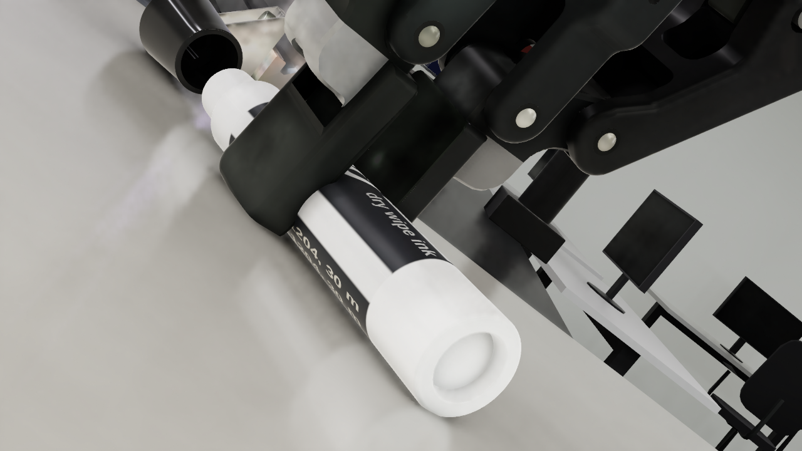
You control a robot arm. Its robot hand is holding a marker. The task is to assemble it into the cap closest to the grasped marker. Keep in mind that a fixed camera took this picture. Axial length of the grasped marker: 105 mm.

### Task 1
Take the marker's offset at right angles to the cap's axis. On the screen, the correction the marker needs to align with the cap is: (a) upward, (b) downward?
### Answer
(a) upward

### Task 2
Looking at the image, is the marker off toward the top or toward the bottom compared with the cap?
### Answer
It's off toward the bottom of the image.

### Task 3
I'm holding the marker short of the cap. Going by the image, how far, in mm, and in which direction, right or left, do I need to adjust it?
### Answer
0.8 mm, right

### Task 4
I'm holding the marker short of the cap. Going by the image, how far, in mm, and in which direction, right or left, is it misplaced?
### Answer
0.8 mm, left

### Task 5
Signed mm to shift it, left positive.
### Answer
-0.8 mm
